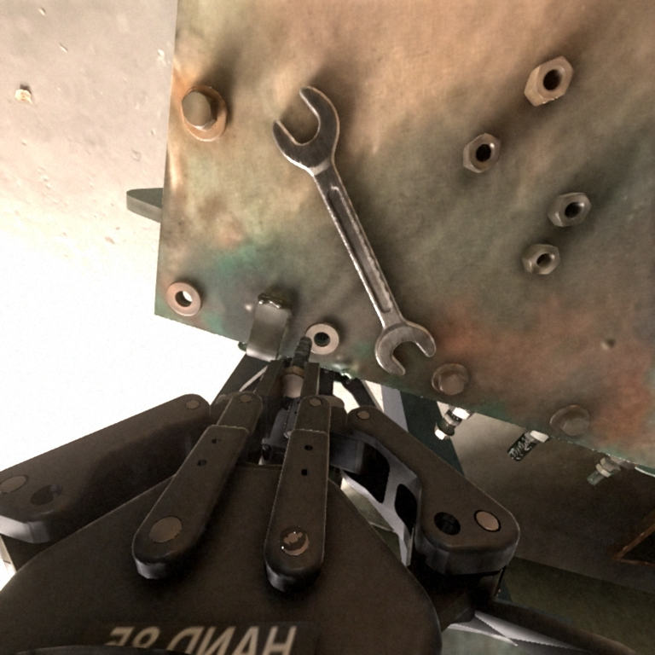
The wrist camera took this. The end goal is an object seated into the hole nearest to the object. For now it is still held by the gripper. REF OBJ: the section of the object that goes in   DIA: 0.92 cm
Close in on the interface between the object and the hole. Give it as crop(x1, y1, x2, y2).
crop(260, 300, 360, 400)
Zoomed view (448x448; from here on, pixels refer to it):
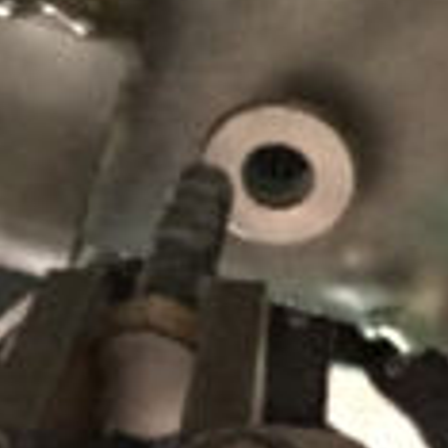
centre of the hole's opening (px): (277, 176)
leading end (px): (204, 188)
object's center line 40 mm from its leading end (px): (156, 351)
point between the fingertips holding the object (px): (158, 350)
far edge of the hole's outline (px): (267, 209)
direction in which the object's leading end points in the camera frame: [0.08, -0.43, 0.90]
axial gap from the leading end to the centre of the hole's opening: 0.007 m
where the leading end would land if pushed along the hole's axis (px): (212, 166)
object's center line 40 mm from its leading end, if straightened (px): (151, 345)
